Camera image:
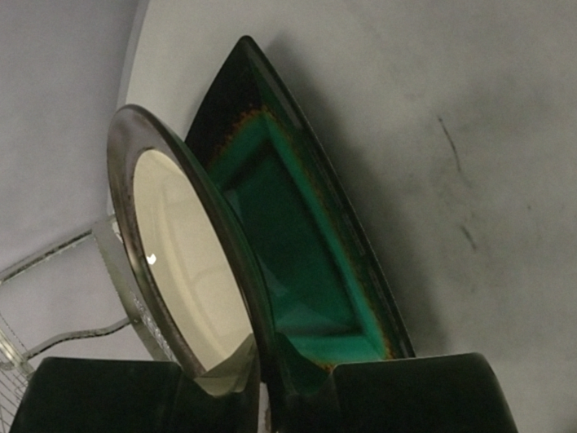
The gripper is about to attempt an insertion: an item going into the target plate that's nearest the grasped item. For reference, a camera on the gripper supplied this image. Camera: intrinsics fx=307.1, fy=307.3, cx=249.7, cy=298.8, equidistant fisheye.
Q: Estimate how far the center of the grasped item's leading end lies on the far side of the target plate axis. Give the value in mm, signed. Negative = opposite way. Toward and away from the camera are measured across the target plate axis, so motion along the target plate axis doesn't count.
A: 6.0

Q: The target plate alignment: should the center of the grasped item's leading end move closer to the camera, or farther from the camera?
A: closer

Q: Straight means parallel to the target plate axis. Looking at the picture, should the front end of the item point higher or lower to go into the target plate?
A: higher

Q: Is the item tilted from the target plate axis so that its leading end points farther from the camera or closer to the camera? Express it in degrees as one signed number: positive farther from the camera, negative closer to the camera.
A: -1

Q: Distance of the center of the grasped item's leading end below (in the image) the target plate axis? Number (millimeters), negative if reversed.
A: -16.2
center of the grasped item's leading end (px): [206, 273]
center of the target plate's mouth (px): [255, 274]
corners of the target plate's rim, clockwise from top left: [254, 61], [416, 413], [255, 374], [167, 203]
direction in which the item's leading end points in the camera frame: [0.82, -0.40, 0.42]
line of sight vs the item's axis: 71°
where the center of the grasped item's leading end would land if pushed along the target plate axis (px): [240, 256]
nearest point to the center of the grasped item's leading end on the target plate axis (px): [221, 293]
